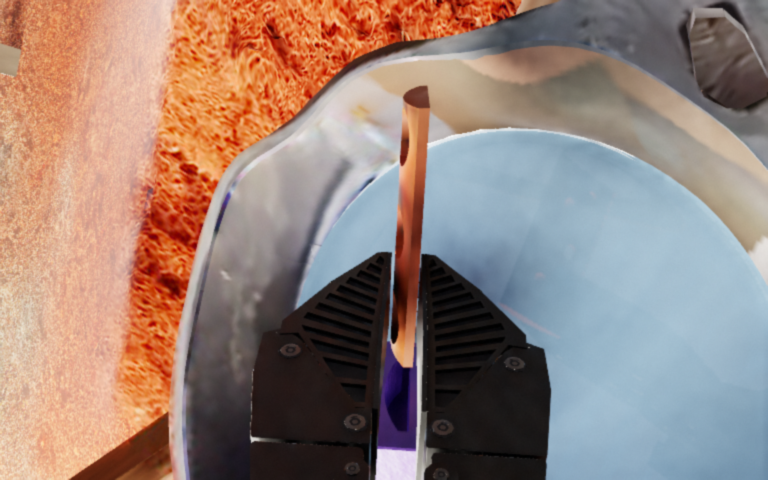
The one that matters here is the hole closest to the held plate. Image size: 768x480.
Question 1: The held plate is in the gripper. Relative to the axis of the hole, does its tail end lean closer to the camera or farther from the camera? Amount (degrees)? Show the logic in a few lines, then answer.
If it were straight, the held plate would be seen about 50° from end-on
It's seen about 60° from end-on
Its tail end leans 60 - 50 = 10° farther from the camera, so its leading end points closer to the camera
Answer: 10° farther
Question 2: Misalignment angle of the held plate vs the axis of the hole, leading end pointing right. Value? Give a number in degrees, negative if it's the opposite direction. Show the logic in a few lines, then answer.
Leading end at (401, 337)
50 mm back along its center line: (409, 185)
If it were straight, that would be at (410, 196)
The difference has a component of 2.3 px left
At about 3.55 px/mm, that's 2.3 / 3.55 = 0.6 mm
Its tail end leans asin(0.6 / 50) = 1° that way, so its leading end points right
Answer: +1
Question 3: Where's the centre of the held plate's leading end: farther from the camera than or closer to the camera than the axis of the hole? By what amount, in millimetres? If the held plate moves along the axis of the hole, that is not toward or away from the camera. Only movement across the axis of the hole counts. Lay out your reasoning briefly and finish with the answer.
Leading end at (401, 337), hole at (397, 389)
Gap along the axis ≈ 24.9 mm
Pushed straight in, it lands at (398, 394)
Its miss has a component of 5.2 px closer to the camera
Scale that way ≈ 2.13 px/mm
Offset = 5.2 / 2.13 = 2.4 mm
Answer: 2.4 mm closer
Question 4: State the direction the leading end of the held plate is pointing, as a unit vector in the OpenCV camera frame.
[-0.03, 0.93, 0.36]
